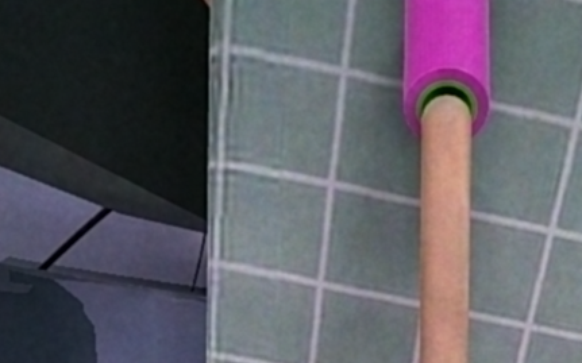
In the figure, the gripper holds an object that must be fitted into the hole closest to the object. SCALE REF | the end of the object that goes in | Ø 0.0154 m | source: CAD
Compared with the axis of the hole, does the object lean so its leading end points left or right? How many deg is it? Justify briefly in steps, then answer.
Leading end at [446, 108]
50 mm back along its center line: [445, 271]
If it were straight, that would be at [446, 255]
The difference has a component of 1.3 px left
At about 3.3 px/mm, that's 1.3 / 3.3 = 0.4 mm
Its tail end leans asin(0.4 / 50) = 0° that way
Answer: 0 degrees
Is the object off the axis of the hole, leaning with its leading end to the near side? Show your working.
Leading end at [446, 108]
50 mm back along its center line: [445, 271]
If it were straight, that would be at [446, 255]
The difference has a component of 18.3 px to the far side
At about 2.12 px/mm, that's 18.3 / 2.12 = 8.6 mm
Its tail end leans asin(8.6 / 50) = 10° that way, so its leading end points to the near side
Answer: yes
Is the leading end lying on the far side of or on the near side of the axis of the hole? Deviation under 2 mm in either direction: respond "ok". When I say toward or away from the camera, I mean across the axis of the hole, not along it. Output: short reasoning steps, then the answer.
Leading end at [446, 108], hole at [446, 110]
Gap along the axis ≈ 7.1 mm
Pushed straight in, it lands at [446, 88]
Its miss has a component of 22.2 px to the near side
Scale that way ≈ 2.99 px/mm
Offset = 22.2 / 2.99 = 7.4 mm
Answer: near side
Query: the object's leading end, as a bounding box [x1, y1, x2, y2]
[425, 90, 468, 123]
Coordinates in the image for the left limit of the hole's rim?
[421, 110]
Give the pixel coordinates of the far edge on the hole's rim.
[446, 132]
